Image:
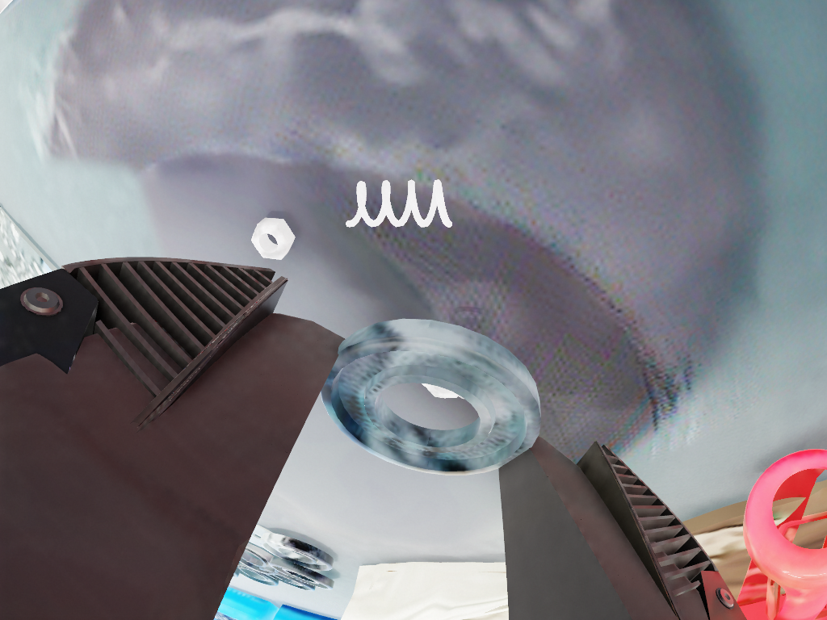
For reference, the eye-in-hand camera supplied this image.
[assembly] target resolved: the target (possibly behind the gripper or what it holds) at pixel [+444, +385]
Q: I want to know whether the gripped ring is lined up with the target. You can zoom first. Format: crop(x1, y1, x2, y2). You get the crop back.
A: crop(280, 210, 600, 530)
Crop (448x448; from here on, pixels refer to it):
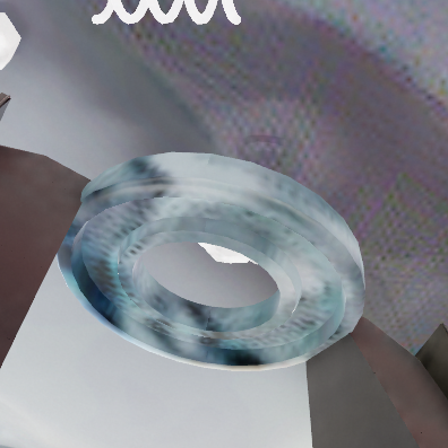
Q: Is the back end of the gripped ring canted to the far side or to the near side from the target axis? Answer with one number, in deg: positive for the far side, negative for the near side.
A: +4.9
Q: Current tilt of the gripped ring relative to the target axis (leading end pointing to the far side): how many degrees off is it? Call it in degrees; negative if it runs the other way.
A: -4.9
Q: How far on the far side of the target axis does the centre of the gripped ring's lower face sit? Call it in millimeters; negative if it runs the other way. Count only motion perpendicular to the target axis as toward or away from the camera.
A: -0.3
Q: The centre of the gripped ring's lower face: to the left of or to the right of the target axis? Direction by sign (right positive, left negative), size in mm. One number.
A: -2.3
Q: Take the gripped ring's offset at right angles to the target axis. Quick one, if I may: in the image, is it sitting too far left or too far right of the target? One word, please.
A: left
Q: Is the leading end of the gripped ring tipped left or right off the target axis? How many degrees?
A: right, 0.9°
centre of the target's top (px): (230, 246)
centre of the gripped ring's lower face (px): (211, 266)
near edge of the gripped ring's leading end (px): (233, 156)
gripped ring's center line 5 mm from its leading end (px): (205, 291)
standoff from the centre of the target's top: 5.4 mm
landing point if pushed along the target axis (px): (217, 241)
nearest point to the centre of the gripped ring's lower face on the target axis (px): (225, 270)
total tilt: 4.9°
